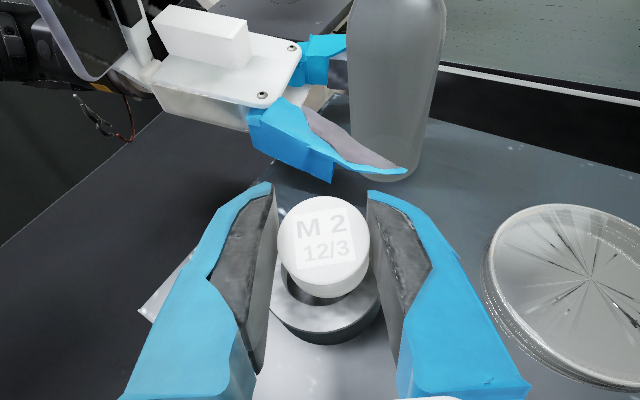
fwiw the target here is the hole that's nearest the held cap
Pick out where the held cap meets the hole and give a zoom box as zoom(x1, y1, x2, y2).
zoom(260, 170, 420, 330)
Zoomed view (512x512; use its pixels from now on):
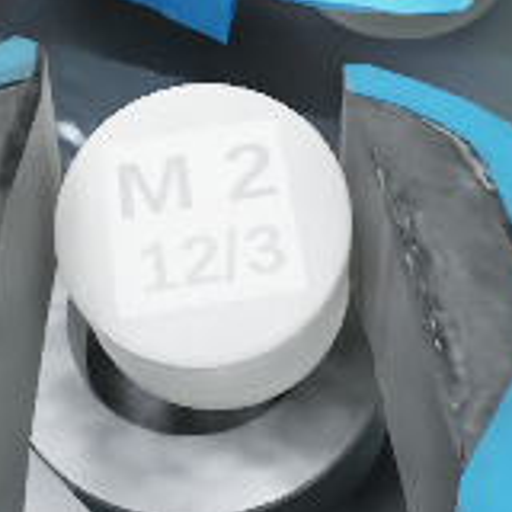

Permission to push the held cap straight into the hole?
No. Swing the held cap's top 9° away from the camera, pivoting on its lower end. Shift the held cap 5.0 mm left and 1.9 mm away from the camera. Then push it straight in.

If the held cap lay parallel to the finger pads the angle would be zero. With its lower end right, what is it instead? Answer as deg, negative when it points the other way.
1

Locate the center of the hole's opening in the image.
(193, 303)

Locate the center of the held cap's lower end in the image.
(216, 272)

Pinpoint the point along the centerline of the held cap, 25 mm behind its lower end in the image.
(201, 219)

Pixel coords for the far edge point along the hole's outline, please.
(163, 195)

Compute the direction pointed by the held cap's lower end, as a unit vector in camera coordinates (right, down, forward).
[0.10, 0.45, 0.89]

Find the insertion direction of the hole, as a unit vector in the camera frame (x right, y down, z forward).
[0.13, 0.58, 0.81]

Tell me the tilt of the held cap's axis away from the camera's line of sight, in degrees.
17°

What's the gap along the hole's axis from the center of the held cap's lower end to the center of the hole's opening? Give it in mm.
13.1 mm

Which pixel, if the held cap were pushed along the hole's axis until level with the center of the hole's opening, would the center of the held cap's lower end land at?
(224, 305)

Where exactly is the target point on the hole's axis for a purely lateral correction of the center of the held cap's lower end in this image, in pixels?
(182, 270)
